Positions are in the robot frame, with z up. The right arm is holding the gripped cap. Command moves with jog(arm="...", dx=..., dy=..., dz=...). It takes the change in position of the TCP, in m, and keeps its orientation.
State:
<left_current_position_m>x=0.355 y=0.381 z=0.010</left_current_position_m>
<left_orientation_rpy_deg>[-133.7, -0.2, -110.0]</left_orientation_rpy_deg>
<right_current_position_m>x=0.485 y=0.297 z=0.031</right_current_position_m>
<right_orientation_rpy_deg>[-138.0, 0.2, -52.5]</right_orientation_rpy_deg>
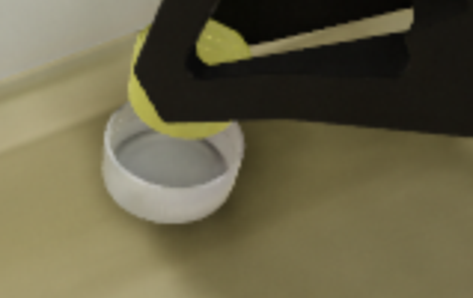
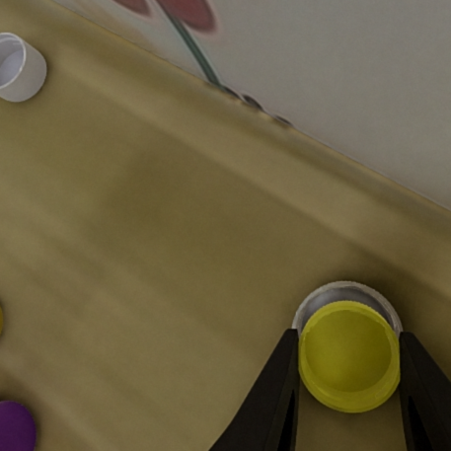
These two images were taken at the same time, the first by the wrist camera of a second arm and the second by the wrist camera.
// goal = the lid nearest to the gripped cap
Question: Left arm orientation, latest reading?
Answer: [-133.7, -0.2, -110.0]
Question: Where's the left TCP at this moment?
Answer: x=0.355 y=0.381 z=0.010
